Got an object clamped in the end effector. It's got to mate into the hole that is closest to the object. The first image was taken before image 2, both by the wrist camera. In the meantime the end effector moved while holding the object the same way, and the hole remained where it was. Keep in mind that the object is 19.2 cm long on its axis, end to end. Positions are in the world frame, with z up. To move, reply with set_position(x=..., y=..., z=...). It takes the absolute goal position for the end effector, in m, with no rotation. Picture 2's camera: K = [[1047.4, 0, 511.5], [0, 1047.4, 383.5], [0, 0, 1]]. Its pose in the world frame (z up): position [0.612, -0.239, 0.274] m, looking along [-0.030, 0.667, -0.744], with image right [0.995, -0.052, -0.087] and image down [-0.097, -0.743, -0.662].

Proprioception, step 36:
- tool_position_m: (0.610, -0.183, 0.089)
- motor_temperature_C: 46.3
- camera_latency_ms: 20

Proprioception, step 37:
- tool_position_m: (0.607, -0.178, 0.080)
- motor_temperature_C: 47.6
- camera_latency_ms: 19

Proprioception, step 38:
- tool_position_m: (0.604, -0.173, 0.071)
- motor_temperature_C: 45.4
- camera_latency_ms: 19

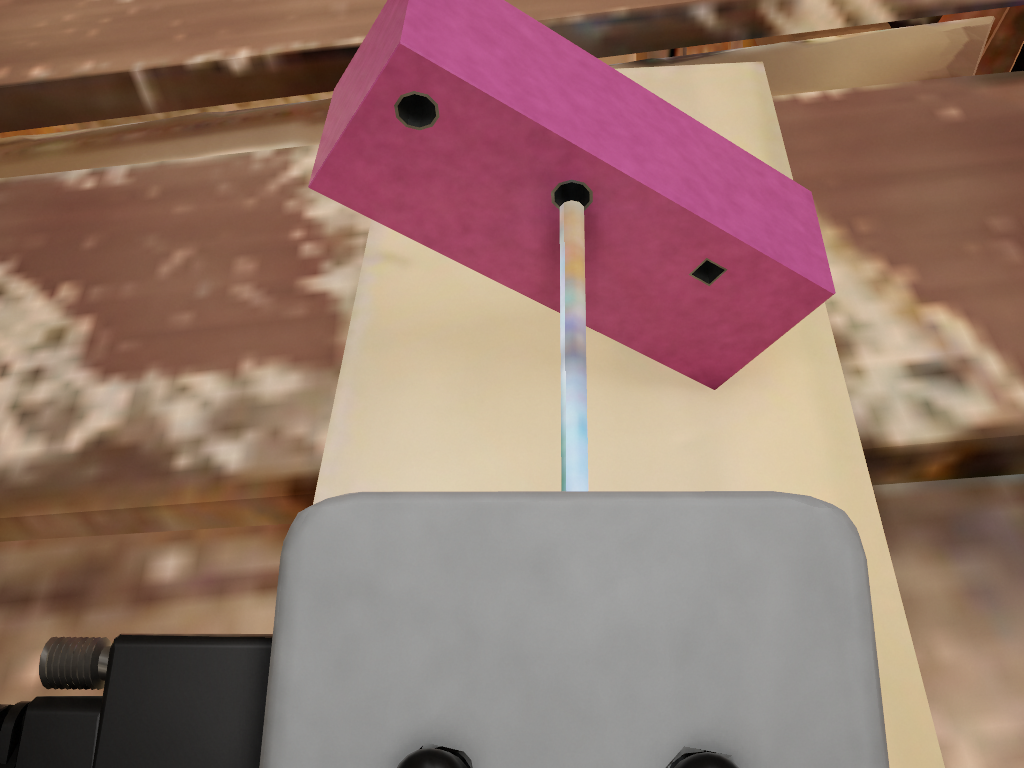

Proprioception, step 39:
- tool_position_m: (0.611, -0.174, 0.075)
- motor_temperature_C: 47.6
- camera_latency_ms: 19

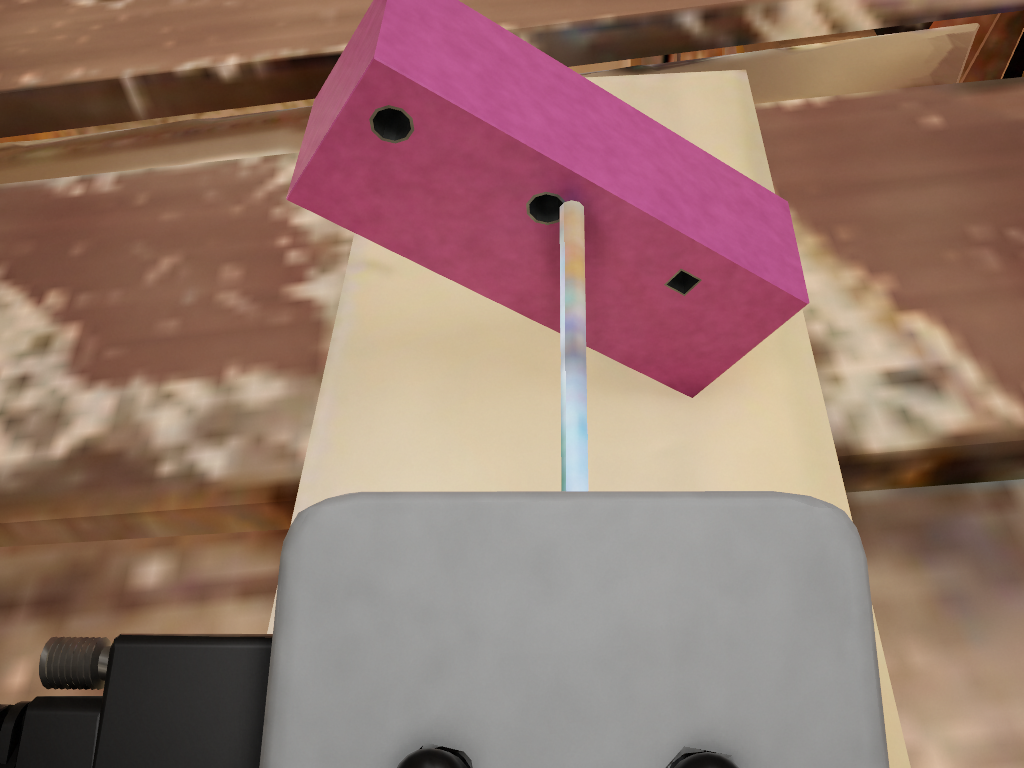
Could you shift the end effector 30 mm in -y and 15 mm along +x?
set_position(x=0.626, y=-0.204, z=0.075)

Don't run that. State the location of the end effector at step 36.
(0.610, -0.183, 0.089)
